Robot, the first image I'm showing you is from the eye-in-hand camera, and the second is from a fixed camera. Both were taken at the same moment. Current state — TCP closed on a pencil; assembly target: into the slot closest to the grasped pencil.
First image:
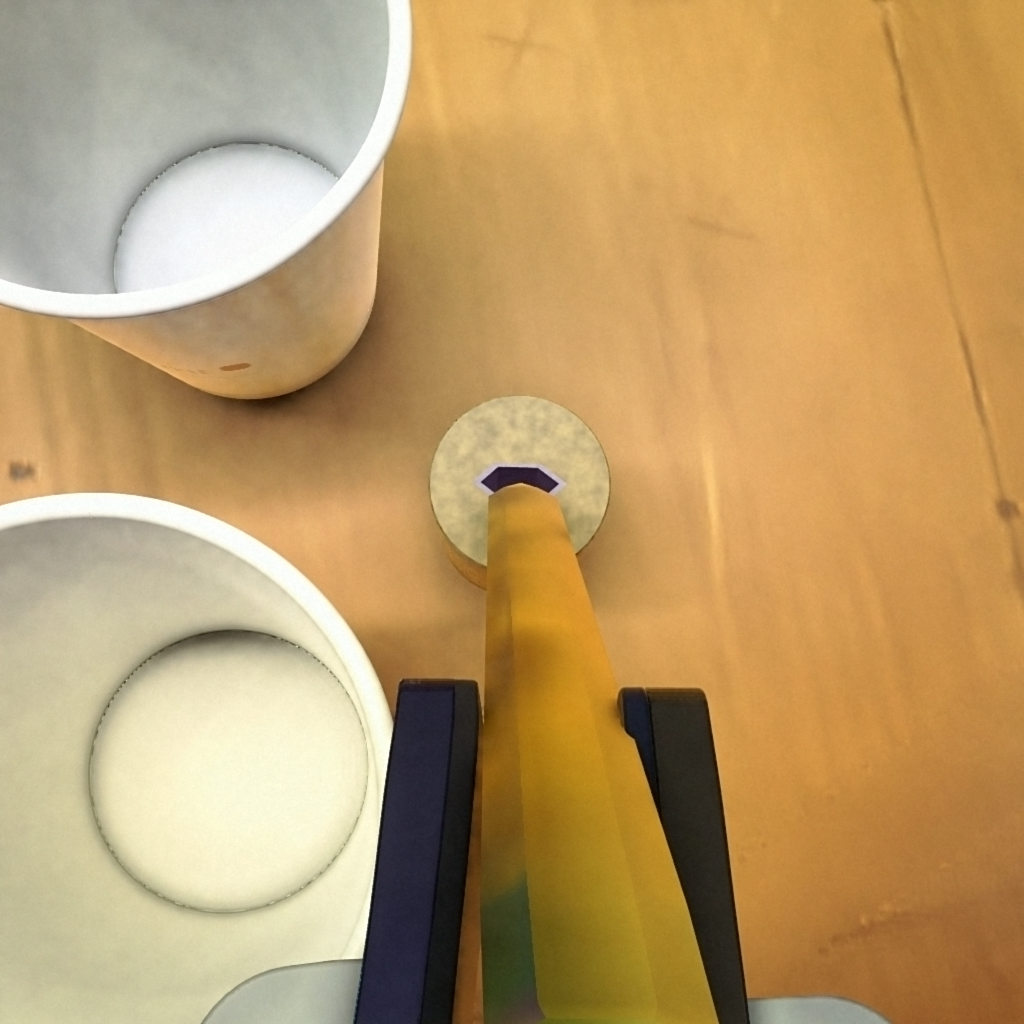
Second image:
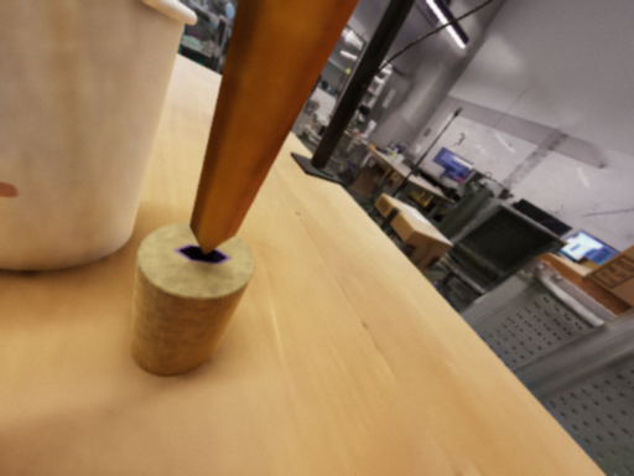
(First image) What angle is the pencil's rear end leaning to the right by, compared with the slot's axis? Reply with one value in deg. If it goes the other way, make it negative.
0
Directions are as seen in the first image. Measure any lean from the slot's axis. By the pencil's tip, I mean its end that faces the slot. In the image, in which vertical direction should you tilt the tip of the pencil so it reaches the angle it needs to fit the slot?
Down
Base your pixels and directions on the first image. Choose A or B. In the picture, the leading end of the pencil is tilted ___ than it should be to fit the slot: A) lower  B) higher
B
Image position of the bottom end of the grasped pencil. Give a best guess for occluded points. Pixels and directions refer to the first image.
(520, 483)
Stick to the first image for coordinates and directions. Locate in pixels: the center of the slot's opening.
(519, 483)
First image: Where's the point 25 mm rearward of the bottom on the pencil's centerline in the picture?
(524, 506)
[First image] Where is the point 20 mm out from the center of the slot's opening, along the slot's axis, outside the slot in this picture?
(523, 463)
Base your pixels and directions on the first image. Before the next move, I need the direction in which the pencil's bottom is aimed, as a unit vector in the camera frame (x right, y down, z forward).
[-0.02, -0.18, 0.98]
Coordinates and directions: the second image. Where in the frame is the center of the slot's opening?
(204, 254)
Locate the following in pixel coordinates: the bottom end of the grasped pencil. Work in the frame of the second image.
(204, 254)
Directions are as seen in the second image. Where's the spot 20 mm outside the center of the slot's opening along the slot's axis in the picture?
(218, 206)
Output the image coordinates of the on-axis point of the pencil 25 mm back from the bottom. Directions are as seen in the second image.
(220, 211)
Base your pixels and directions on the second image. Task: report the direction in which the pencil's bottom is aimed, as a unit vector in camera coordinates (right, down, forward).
[-0.52, 0.49, 0.70]
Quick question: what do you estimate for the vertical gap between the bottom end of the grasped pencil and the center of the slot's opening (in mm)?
0.5
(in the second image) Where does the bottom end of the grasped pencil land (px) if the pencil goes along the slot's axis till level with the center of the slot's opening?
(204, 254)
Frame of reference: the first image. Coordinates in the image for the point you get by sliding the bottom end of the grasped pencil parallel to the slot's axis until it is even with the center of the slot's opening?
(520, 484)
